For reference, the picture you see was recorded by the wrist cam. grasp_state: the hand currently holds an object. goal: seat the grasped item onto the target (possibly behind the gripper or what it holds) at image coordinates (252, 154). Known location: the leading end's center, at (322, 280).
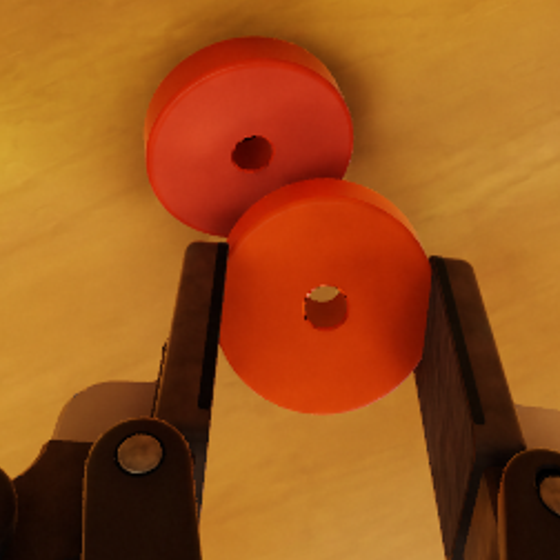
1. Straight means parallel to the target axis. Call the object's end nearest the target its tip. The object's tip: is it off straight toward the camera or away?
Away, by 19°.
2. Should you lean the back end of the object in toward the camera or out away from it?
away
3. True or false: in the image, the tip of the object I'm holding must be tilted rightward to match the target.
False
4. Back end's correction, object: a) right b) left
a
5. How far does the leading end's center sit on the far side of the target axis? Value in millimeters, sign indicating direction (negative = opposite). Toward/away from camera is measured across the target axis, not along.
22.0
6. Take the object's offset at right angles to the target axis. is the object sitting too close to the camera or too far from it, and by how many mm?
too far from the camera, 22.0 mm
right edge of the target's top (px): (353, 122)
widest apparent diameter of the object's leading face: 212 px
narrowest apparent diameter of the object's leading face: 204 px
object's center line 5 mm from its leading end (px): (324, 294)
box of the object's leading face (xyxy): [216, 176, 427, 383]
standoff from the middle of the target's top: 10.2 mm
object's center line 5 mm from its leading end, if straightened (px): (329, 302)
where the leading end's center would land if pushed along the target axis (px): (309, 240)
